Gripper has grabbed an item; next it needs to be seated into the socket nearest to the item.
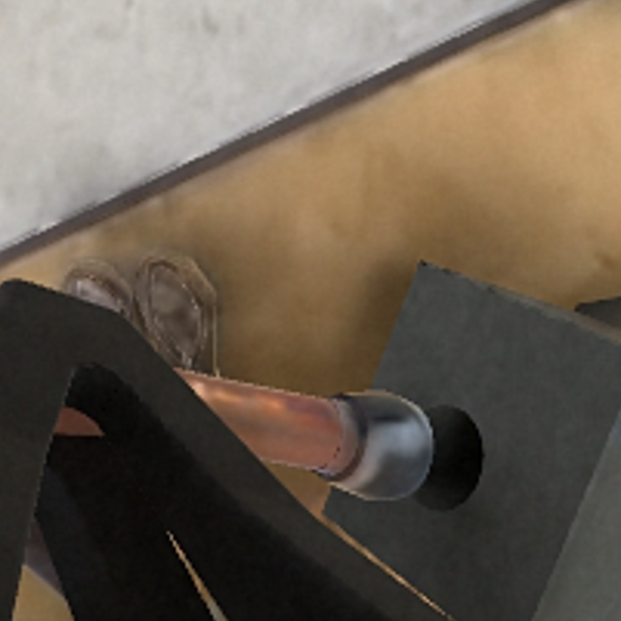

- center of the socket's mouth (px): (441, 457)
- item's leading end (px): (406, 451)
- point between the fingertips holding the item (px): (39, 339)
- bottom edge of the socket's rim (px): (433, 511)
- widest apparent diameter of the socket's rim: 106 px
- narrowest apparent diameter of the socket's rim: 80 px
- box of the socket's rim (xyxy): [402, 405, 483, 511]
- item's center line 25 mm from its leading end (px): (257, 422)
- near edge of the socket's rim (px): (483, 465)
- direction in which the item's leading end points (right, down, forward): [0.82, 0.23, 0.53]
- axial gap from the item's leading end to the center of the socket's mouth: 9 mm
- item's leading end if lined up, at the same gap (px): (393, 448)
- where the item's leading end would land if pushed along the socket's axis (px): (454, 460)
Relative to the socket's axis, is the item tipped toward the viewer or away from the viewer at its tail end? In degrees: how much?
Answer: away, 1°
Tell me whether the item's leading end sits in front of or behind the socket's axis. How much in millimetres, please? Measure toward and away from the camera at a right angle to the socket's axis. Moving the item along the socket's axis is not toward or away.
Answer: in front, 2 mm
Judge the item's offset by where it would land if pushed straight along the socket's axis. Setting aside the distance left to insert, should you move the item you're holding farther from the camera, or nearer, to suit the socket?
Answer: Farther
